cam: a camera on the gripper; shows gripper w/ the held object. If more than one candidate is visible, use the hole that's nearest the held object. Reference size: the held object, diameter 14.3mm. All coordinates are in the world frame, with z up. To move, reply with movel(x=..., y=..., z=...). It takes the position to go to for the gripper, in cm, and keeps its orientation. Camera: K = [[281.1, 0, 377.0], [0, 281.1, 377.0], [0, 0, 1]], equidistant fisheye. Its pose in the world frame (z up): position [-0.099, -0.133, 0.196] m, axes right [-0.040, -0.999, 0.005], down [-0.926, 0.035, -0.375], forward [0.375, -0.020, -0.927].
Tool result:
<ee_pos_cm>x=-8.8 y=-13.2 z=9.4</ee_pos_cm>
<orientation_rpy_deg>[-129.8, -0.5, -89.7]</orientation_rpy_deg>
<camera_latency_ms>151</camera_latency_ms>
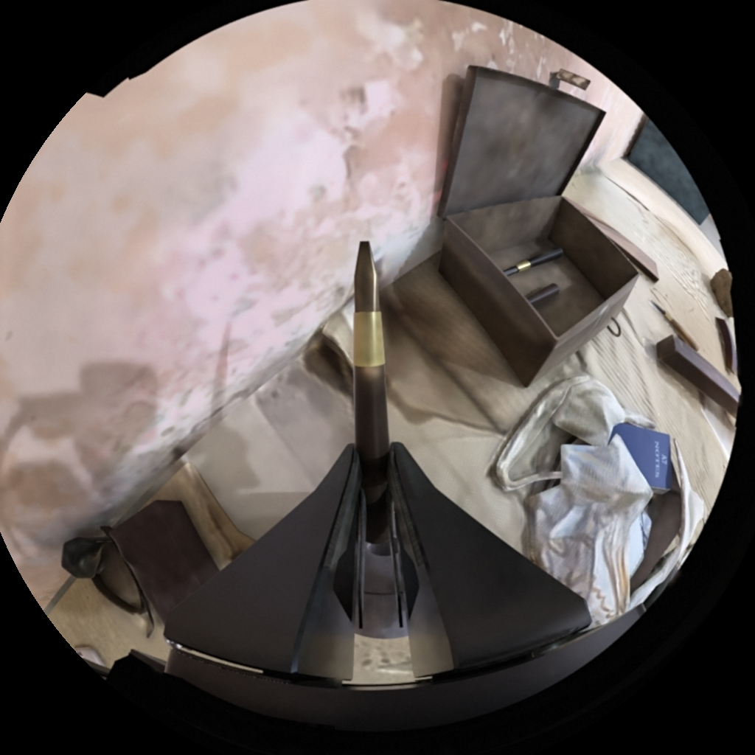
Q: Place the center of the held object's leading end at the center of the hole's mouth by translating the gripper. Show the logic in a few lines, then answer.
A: Now at x=-8.8 y=-13.2 z=9.4
Move by x=-0.7 y=-0.3 z=-0.6
x: -8.8 - 0.7 = -9.5
y: -13.2 - 0.3 = -13.5
z: 9.4 - 0.6 = 8.8
Answer: movel(x=-9.5, y=-13.5, z=8.8)
